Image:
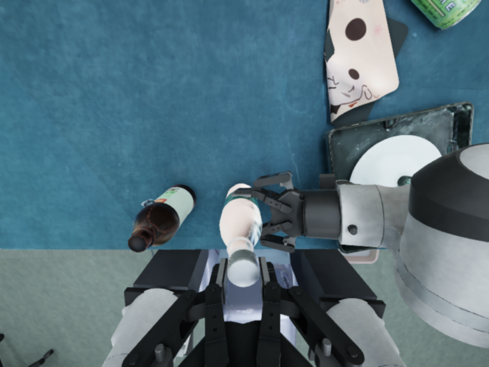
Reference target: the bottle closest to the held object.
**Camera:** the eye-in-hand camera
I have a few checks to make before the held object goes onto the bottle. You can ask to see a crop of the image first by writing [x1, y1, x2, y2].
[200, 210, 300, 310]
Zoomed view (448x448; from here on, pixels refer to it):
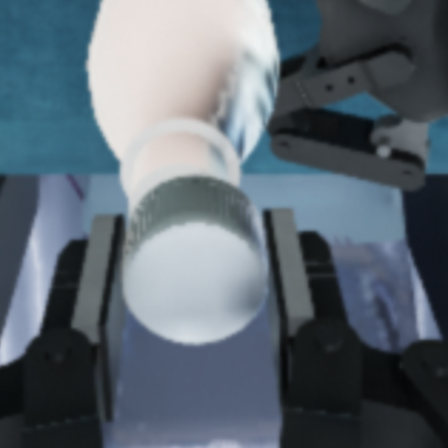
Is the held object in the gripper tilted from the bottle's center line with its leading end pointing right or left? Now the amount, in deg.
0°
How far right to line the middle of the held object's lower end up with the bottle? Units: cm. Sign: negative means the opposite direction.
-0.39
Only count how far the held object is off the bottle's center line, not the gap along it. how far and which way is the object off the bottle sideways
3.9 mm right
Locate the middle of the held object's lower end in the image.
[195, 234]
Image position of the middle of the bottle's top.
[179, 209]
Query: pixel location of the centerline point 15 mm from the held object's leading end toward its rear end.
[195, 277]
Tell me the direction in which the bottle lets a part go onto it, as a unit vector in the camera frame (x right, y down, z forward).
[-0.01, -0.24, 0.97]
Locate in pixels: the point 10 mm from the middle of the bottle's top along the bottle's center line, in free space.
[178, 234]
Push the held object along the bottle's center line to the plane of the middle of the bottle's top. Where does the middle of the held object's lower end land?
[195, 207]
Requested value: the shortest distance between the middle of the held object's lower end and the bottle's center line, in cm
0.39 cm
